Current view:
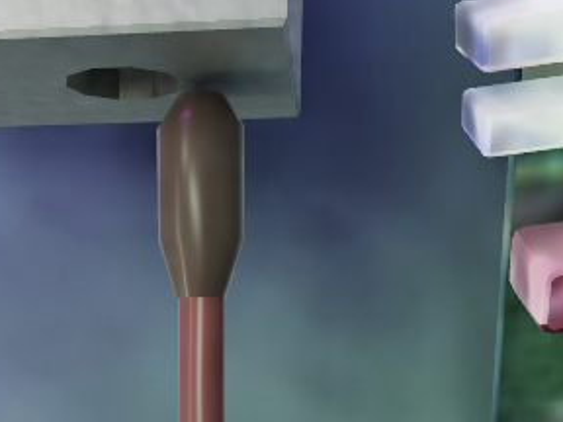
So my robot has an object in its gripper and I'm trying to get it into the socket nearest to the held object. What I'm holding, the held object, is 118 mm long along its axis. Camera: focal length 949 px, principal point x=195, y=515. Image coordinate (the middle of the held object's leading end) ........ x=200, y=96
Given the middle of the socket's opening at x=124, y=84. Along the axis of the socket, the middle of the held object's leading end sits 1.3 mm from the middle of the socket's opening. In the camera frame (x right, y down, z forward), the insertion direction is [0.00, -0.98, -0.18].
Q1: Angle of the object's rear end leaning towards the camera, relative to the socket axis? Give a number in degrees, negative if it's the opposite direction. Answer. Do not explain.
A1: 0

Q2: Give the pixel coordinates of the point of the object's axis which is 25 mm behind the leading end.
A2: x=201, y=346

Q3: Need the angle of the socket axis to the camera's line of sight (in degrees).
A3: 76 deg

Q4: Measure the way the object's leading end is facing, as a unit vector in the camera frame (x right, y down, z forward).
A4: [-0.01, -0.98, -0.17]

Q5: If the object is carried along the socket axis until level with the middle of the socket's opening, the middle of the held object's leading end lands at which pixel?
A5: x=200, y=83

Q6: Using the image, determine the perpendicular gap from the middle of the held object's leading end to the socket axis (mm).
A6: 8 mm
